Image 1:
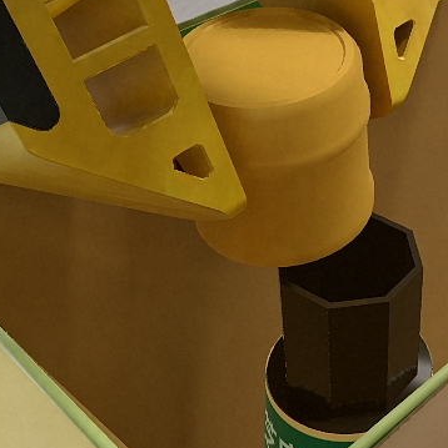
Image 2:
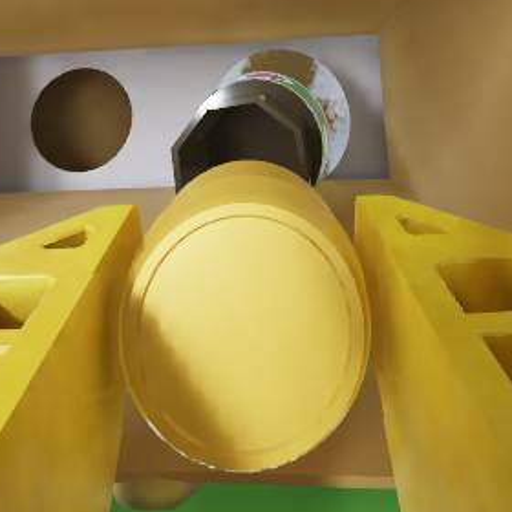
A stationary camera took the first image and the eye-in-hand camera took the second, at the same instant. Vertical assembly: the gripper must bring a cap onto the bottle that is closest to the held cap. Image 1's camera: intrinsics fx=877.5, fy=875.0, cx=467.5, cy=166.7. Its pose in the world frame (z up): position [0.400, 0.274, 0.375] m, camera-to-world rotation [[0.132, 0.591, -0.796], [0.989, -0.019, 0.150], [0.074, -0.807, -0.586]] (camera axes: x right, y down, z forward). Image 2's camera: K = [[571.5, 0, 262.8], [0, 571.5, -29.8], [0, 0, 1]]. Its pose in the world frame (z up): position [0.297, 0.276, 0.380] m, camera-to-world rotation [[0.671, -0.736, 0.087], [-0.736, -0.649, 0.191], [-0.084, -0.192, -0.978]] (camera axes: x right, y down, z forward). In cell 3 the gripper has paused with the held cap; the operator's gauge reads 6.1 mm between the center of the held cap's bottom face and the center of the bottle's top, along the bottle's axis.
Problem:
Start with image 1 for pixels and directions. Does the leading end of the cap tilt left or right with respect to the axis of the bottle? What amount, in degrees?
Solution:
right, 3°

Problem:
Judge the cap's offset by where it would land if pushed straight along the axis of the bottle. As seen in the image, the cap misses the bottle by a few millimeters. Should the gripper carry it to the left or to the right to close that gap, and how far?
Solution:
To the right, 12 mm

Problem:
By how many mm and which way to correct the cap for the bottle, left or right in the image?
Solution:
12 mm right

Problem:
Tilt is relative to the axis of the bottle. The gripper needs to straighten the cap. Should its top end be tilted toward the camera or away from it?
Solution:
away

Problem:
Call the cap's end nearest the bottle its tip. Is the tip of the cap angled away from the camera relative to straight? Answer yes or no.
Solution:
yes

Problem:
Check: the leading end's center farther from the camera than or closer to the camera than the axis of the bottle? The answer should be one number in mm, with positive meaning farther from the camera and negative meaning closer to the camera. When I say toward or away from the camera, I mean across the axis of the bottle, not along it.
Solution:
10

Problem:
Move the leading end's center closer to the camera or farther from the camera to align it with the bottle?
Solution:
closer
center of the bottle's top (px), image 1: [349, 255]
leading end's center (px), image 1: [285, 201]
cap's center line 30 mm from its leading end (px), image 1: [266, 73]
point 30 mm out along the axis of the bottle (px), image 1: [348, 123]
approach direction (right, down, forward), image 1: [-0.07, 0.81, 0.59]
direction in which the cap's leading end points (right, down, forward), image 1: [-0.03, 0.75, 0.66]
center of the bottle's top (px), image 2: [239, 166]
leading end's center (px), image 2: [248, 257]
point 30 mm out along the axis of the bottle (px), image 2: [213, 196]
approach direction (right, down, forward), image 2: [0.08, 0.19, 0.98]
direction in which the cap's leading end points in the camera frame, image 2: [-0.01, 0.22, 0.98]
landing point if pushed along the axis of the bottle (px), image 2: [251, 247]
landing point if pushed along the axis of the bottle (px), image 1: [286, 226]

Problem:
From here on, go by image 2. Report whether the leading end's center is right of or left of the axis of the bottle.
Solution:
right

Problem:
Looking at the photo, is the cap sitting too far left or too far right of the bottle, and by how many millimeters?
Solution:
Too far right, 3 mm
